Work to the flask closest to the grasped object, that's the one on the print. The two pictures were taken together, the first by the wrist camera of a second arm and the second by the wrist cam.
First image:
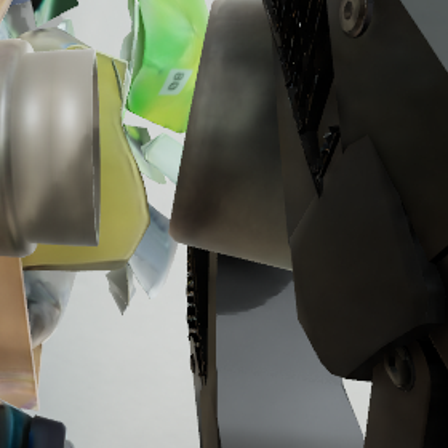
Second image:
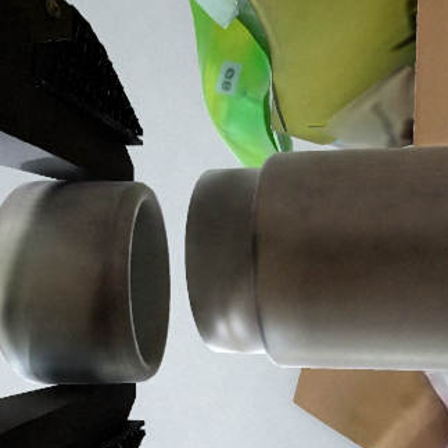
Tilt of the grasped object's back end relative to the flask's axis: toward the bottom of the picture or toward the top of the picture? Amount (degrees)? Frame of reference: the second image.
1° up

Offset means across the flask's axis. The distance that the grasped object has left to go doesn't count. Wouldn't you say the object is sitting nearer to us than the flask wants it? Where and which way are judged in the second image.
No

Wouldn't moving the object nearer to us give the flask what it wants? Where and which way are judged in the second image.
Yes

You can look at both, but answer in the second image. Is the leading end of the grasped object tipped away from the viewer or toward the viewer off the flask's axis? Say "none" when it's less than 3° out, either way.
Away
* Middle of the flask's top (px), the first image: (97, 149)
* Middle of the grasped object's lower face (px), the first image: (190, 120)
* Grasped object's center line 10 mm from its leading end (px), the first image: (234, 126)
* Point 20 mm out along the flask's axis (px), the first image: (176, 148)
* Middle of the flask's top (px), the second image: (218, 262)
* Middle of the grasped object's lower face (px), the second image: (152, 283)
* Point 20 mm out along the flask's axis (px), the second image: (155, 263)
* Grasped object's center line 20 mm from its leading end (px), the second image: (86, 282)
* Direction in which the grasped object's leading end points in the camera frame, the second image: [1.00, 0.00, 0.09]
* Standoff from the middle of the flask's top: 0.0233 m
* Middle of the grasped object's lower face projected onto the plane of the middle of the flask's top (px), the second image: (224, 282)
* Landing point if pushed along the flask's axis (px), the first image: (96, 123)

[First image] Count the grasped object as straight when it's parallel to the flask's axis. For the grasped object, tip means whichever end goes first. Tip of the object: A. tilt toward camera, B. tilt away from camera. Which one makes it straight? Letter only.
A

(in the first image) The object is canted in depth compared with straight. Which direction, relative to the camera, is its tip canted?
Away from the camera
